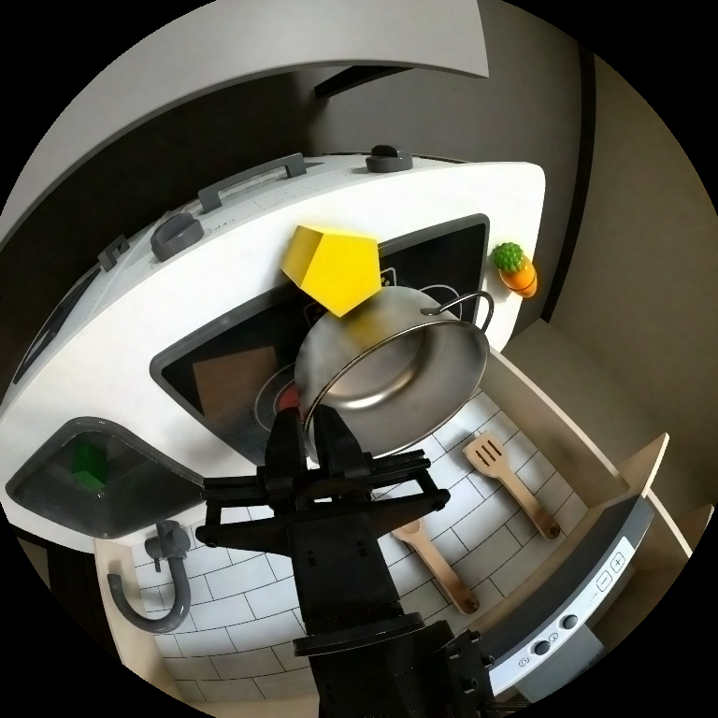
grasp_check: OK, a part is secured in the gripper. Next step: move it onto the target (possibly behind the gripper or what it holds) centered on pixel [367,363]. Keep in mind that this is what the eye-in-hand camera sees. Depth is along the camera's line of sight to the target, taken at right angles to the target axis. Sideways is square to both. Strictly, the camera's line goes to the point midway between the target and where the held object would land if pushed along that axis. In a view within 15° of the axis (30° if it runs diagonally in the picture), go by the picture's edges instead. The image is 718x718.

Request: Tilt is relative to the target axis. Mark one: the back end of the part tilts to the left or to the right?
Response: left

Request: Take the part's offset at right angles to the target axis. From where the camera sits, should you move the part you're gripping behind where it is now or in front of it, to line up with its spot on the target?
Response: Behind
